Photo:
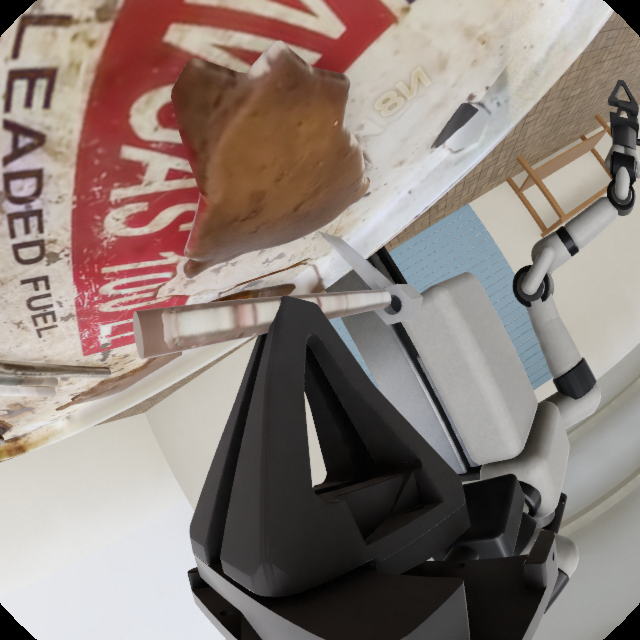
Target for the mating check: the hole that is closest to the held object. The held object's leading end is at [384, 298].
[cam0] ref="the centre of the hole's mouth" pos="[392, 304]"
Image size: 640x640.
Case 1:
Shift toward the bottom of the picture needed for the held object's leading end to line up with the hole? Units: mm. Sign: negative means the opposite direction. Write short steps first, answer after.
Leading end at [384, 298], hole at [392, 304]
Gap along the axis ≈ 4.5 mm
Pushed straight in, it lands at [387, 298]
Its miss has a component of 7.4 px toward the top of the picture
Scale that way ≈ 2.04 px/mm
Offset = 7.4 / 2.04 = 3.6 mm
Final answer: 3.6

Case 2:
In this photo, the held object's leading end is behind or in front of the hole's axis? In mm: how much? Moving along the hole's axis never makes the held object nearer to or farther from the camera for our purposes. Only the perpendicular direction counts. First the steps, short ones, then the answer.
Leading end at [384, 298], hole at [392, 304]
Gap along the axis ≈ 4.5 mm
Pushed straight in, it lands at [387, 298]
Its miss has a component of 3.7 px away from the viewer
Scale that way ≈ 1.92 px/mm
Offset = 3.7 / 1.92 = 1.9 mm
Final answer: Behind, 1.9 mm

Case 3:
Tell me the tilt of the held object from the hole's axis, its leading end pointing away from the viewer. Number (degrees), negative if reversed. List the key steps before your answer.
Leading end at [384, 298]
50 mm back along its center line: [308, 309]
If it were straight, that would be at [335, 304]
The difference has a component of 29.0 px away from the viewer
At about 2.54 px/mm, that's 29.0 / 2.54 = 11.4 mm
Its tail end leans asin(11.4 / 50) = 13° that way, so its leading end points toward the viewer
Final answer: -13

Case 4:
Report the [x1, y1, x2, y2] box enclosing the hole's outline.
[382, 294, 401, 314]

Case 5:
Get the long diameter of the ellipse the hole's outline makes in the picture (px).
20 px

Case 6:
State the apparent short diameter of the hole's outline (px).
19 px

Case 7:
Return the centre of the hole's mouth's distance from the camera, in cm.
14.6 cm
